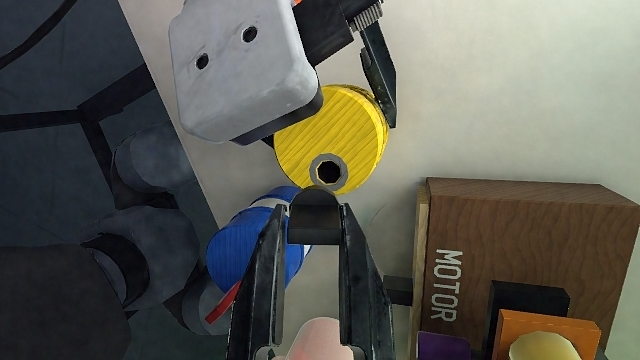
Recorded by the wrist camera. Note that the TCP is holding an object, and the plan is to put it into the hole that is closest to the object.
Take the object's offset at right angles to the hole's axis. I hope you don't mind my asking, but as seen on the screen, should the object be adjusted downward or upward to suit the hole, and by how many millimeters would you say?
Upward, 4.1 mm
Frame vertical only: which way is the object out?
Toward the bottom
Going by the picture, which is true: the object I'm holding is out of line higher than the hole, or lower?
lower
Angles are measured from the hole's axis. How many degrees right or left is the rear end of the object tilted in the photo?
14.2° right.
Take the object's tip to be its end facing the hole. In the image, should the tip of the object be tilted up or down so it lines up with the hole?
down
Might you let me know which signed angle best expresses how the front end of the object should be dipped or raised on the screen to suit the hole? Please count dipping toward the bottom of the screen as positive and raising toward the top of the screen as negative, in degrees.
+2.9°
